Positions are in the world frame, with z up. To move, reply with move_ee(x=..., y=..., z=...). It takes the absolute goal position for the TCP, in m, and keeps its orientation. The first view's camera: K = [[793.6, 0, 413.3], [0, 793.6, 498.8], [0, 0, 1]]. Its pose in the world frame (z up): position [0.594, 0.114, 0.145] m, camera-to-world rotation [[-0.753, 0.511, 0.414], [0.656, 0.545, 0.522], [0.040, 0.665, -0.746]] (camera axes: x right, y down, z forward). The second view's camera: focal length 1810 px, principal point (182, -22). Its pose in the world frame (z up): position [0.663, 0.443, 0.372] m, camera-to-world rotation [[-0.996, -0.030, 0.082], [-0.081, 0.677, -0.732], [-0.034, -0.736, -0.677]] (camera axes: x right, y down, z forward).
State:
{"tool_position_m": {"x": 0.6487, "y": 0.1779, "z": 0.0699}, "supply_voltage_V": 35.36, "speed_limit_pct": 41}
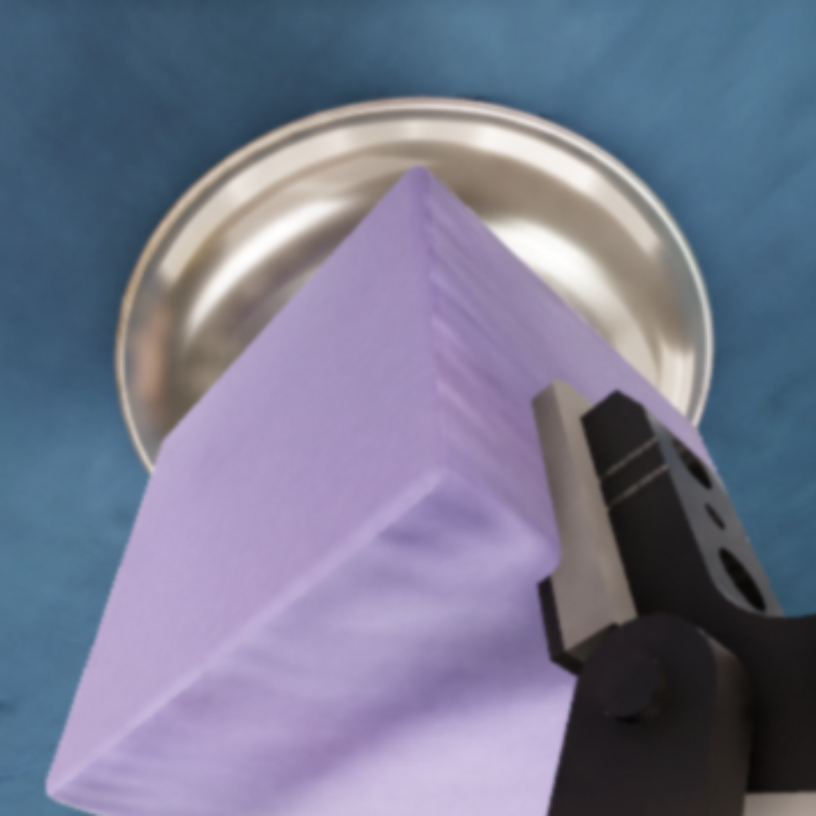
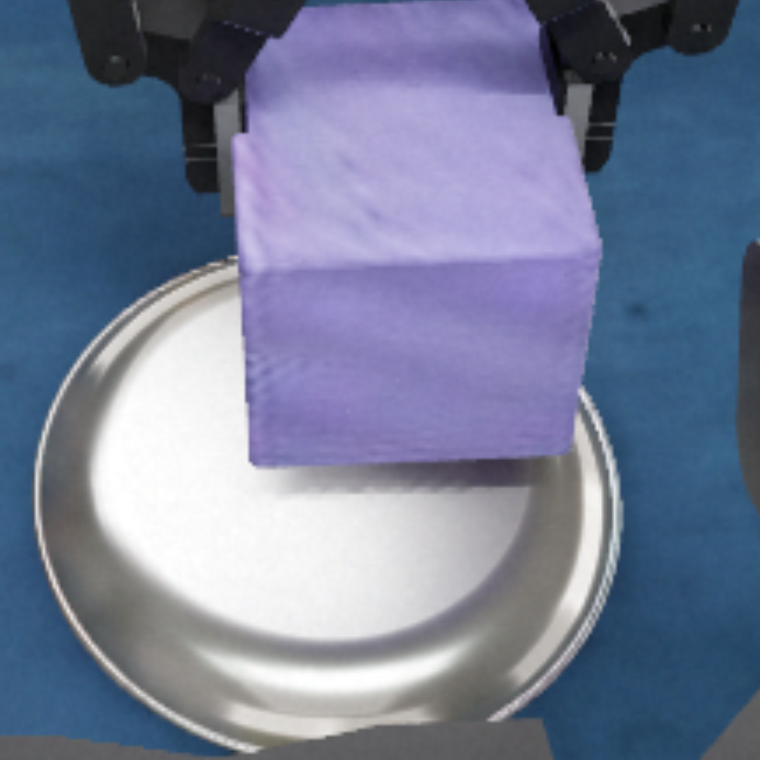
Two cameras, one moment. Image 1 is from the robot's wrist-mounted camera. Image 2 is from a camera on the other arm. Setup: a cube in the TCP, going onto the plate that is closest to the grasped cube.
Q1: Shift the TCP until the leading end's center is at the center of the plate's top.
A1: move_ee(x=0.6636, y=0.1940, z=0.0451)
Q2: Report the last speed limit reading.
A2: 41%
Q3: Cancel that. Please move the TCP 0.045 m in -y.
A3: move_ee(x=0.6487, y=0.1329, z=0.0699)
